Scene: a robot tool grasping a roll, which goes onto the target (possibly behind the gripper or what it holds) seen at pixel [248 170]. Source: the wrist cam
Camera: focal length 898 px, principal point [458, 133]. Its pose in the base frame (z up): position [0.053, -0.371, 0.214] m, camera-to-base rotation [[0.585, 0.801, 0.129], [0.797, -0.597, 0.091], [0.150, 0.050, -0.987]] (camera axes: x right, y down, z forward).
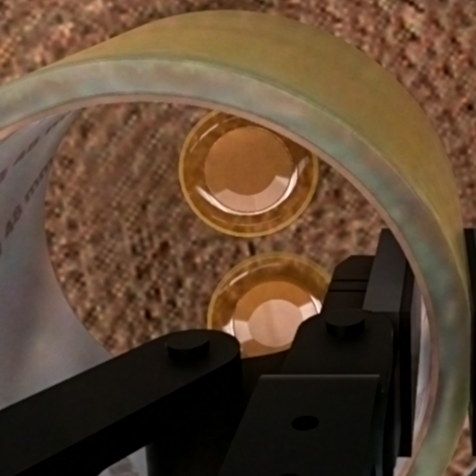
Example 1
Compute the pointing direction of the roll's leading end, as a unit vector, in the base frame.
[-0.09, 0.21, -0.97]
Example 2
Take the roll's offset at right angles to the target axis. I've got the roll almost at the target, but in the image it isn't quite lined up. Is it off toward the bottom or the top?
bottom
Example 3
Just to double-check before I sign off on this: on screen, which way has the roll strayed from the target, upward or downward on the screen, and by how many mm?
Downward, 11.0 mm
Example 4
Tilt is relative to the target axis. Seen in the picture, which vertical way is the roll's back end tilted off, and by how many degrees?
Down, 12°
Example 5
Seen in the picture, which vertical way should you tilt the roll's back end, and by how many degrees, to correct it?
Up, 12°
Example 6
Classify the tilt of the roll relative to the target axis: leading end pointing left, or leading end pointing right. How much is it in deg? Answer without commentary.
Right, 7 degrees
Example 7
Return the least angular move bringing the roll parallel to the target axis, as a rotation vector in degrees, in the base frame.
[-12, -5, 0]
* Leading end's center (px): [239, 232]
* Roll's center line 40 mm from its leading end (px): [187, 322]
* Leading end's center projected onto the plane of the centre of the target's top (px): [246, 220]
